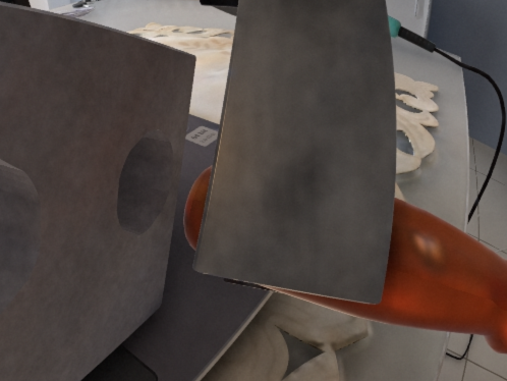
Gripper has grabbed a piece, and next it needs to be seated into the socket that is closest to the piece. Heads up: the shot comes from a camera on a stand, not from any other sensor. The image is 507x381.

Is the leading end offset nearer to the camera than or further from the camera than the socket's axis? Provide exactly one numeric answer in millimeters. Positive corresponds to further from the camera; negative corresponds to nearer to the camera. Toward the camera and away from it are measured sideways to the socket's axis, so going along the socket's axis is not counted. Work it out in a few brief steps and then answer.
Leading end at (192, 202), socket at (148, 183)
Gap along the axis ≈ 15.3 mm
Pushed straight in, it lands at (119, 181)
Its miss has a component of 28.2 px nearer to the camera
Scale that way ≈ 2.4 px/mm
Offset = 28.2 / 2.4 = 11.8 mm
=> -11.8
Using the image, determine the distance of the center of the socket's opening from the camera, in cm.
7.8 cm
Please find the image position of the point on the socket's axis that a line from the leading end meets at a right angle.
(213, 201)
